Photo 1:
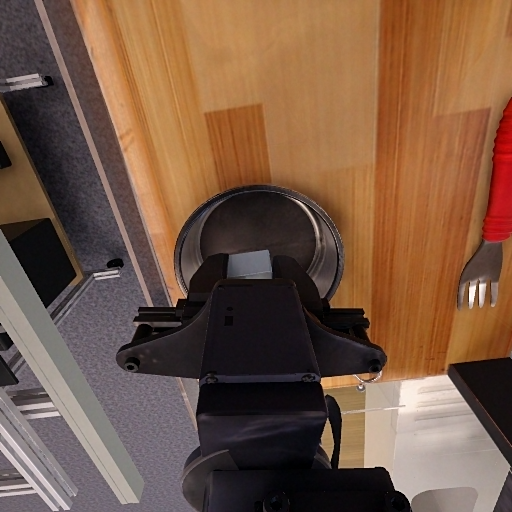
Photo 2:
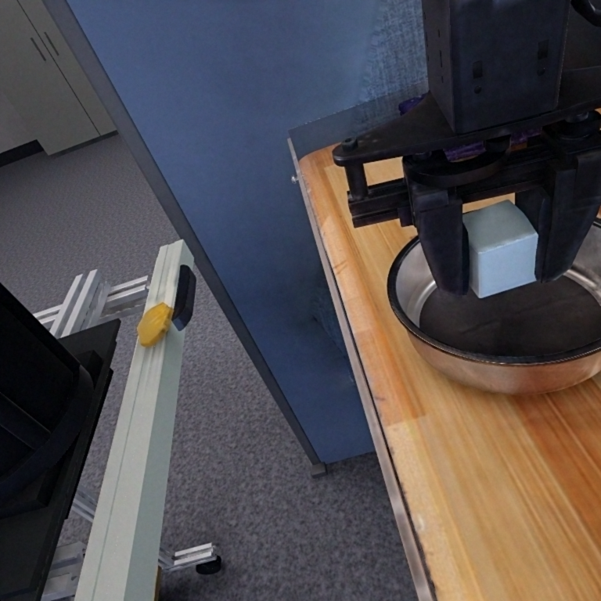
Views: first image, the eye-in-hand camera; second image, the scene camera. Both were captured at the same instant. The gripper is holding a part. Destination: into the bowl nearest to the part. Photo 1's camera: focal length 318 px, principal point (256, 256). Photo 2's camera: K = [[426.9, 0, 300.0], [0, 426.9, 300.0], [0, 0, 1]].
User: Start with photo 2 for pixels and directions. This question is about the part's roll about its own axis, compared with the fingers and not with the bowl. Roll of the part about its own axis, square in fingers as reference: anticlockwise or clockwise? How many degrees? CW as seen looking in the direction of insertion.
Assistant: 10.8° anticlockwise

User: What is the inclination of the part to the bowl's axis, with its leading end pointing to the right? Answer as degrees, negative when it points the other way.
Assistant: -0.8

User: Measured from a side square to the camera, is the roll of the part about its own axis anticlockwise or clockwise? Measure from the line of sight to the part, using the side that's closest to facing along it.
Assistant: Anticlockwise

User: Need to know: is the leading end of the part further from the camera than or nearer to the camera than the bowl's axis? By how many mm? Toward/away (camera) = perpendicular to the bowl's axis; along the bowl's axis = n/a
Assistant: 2 mm nearer

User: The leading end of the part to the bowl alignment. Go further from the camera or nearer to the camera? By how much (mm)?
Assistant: 2 mm further

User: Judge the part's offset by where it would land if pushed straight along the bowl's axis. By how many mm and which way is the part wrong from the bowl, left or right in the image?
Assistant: 4 mm left

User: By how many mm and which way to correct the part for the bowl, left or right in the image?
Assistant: 4 mm right

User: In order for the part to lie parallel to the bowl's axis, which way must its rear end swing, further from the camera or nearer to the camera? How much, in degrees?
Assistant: 1.0° further
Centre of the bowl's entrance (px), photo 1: (259, 269)
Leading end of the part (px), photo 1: (250, 271)
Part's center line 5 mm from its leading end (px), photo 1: (250, 275)
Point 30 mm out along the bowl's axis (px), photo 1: (260, 300)
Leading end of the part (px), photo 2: (493, 271)
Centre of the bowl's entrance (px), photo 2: (505, 270)
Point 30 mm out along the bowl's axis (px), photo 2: (506, 206)
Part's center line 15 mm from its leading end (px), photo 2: (493, 241)
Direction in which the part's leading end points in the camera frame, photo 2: [0.29, 0.71, 0.65]
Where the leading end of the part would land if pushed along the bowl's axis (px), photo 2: (493, 273)
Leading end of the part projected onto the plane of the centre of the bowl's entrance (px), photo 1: (250, 269)

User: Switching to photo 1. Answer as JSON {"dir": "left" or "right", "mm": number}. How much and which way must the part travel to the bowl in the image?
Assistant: {"dir": "right", "mm": 5}

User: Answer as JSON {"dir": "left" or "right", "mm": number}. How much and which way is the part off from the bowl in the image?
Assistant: {"dir": "left", "mm": 5}
